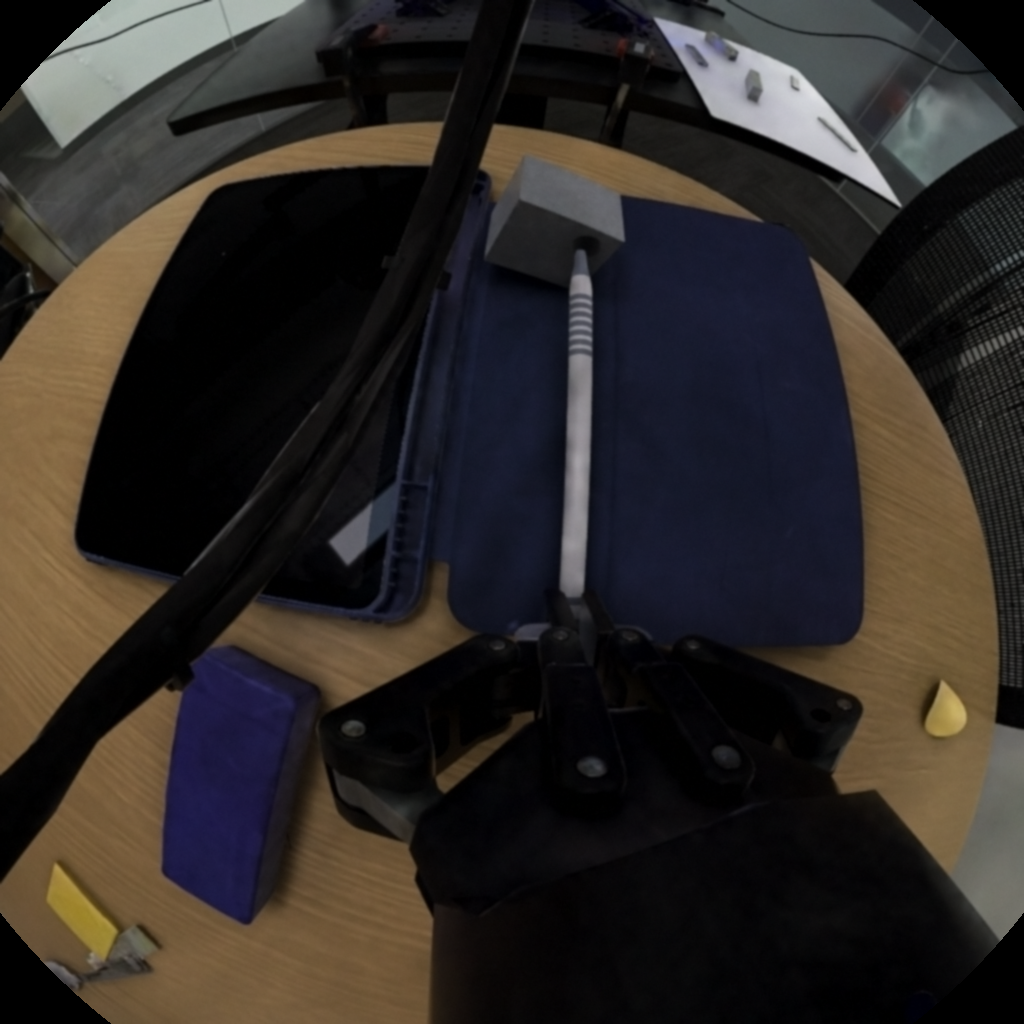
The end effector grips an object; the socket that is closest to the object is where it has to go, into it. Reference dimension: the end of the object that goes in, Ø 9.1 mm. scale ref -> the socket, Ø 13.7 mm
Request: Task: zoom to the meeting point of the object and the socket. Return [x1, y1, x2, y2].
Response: [520, 180, 640, 300]
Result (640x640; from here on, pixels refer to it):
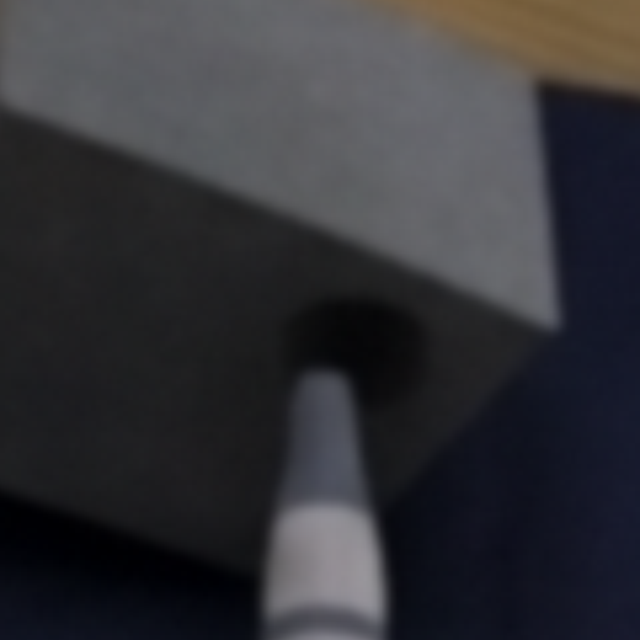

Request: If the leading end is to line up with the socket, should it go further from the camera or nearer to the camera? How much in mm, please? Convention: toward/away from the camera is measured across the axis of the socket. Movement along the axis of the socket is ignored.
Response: 4.6 mm further

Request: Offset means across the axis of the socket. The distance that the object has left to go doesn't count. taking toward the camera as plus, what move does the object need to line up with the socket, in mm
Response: -4.6 mm

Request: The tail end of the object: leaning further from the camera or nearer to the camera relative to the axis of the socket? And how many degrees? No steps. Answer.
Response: 11 degrees further
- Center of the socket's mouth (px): [354, 354]
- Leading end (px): [322, 378]
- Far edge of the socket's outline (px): [354, 410]
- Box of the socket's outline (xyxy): [271, 297, 437, 409]
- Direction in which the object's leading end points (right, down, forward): [0.05, -1.00, 0.02]
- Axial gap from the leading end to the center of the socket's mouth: 7.6 mm
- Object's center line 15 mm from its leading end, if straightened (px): [322, 512]
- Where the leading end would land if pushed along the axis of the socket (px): [322, 315]
